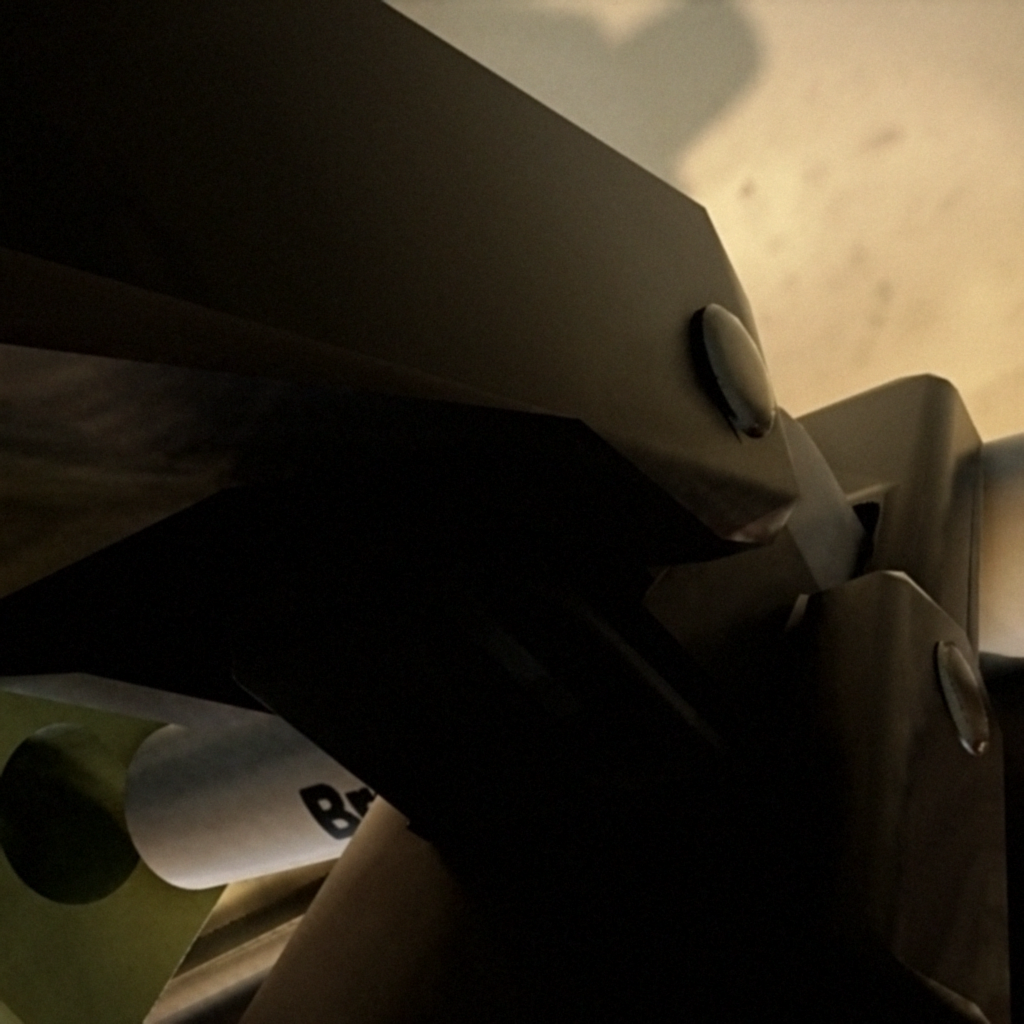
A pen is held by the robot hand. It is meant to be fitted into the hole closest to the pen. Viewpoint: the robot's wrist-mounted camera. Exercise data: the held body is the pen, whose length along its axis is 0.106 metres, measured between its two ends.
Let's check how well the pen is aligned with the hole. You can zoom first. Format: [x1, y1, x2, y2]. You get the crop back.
[0, 570, 420, 990]
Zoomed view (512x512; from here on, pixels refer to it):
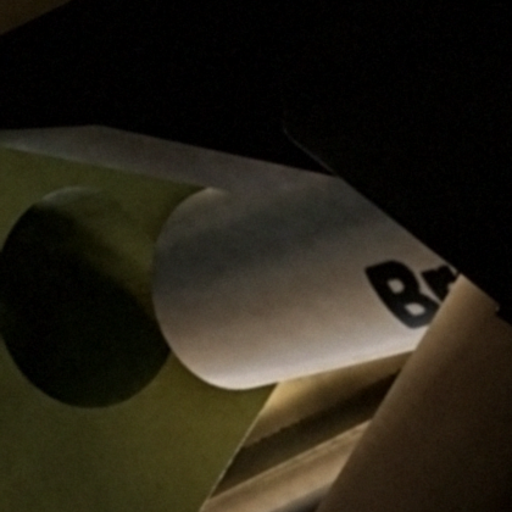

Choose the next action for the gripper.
Move the pen 2.9 mm up in the image and 8.1 mm toward the camera. Then push it straight in.
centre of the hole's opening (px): (92, 294)
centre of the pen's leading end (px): (233, 286)
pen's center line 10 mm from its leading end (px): (311, 262)
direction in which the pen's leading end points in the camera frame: [-0.80, 0.33, 0.50]
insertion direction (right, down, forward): [-0.81, 0.32, 0.48]
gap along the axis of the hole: 8.3 mm
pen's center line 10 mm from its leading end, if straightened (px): (313, 262)
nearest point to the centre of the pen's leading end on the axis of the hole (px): (155, 275)
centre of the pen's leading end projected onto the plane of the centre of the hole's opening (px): (171, 304)
